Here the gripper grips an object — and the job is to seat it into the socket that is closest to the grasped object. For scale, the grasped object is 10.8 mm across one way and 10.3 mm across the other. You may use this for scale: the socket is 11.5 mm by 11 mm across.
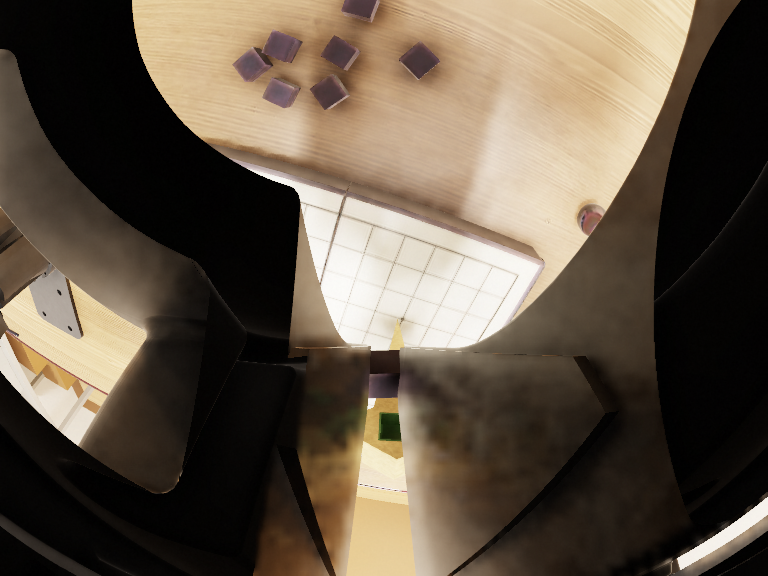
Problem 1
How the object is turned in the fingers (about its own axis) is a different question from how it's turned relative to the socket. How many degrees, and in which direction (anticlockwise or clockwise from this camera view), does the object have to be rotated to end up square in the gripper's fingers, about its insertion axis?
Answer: 6°, clockwise

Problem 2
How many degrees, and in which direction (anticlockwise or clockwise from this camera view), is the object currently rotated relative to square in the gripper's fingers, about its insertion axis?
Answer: 6°, anticlockwise

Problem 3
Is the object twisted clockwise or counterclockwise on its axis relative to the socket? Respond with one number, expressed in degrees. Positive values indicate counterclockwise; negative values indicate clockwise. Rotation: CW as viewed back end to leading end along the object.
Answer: 7

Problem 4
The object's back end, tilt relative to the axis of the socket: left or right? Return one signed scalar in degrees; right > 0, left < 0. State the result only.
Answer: 0

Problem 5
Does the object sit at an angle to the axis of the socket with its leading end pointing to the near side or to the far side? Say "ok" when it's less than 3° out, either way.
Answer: ok

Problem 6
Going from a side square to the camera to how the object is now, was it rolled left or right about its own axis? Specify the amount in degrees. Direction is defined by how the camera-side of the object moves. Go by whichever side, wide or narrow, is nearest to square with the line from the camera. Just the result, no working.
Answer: right, 9°

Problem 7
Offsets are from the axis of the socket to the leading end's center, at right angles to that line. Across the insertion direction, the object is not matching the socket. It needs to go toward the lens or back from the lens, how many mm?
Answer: Toward the lens, 4 mm.

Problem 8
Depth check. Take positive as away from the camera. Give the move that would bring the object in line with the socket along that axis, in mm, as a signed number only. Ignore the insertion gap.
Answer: -4

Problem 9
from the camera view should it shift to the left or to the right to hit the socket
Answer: to the right

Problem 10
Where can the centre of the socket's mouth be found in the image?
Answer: [397, 426]

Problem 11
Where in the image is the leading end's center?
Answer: [382, 386]

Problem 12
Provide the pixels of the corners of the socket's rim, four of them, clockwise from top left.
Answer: [381, 413], [413, 415], [414, 440], [380, 438]

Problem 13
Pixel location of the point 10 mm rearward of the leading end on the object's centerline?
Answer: [384, 364]

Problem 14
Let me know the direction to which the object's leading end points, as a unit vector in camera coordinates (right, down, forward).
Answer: [-0.06, 0.85, 0.52]

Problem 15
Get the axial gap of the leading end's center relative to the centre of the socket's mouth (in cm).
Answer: 1.7 cm

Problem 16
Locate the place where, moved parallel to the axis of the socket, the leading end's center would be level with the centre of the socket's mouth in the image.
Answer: [380, 417]

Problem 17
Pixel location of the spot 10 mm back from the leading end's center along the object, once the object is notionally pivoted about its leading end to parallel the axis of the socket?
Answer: [383, 364]

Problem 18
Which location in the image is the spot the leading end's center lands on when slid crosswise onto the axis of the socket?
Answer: [401, 396]
